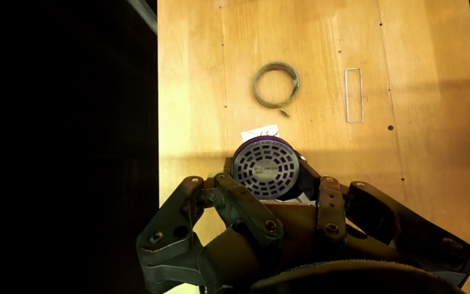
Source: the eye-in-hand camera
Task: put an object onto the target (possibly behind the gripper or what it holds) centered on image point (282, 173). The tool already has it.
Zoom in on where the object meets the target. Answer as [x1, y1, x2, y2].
[170, 100, 320, 250]
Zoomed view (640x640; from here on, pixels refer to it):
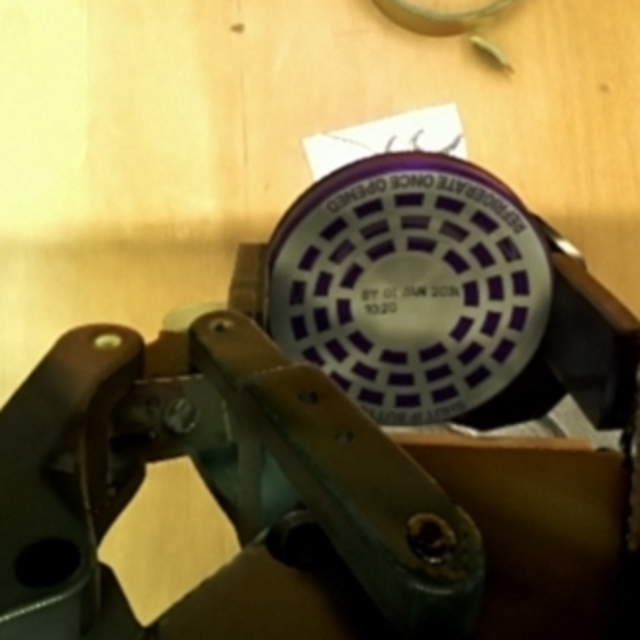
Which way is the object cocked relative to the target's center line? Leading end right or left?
left
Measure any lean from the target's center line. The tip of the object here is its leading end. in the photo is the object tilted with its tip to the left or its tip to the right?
left
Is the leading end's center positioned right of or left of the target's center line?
left
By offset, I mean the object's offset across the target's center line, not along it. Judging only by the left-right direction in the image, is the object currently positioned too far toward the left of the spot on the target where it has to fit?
Yes
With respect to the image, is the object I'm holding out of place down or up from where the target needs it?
up
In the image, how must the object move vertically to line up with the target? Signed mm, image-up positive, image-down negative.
-7.9 mm
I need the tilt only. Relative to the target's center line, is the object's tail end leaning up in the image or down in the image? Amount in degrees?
down, 24°
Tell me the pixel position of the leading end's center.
(401, 287)
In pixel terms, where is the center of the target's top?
(481, 314)
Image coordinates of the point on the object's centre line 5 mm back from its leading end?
(405, 297)
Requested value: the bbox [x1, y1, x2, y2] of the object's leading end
[259, 149, 545, 407]
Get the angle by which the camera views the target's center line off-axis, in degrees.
9°
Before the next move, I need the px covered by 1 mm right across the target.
3.9
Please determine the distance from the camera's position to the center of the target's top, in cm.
19.4 cm
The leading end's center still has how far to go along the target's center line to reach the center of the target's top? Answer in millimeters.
Can't tell exactly from nearly end-on: probably 11 to 31 mm. A look from the side would settle it.
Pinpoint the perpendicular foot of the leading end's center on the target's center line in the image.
(496, 322)
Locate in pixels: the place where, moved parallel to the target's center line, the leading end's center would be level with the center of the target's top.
(398, 283)
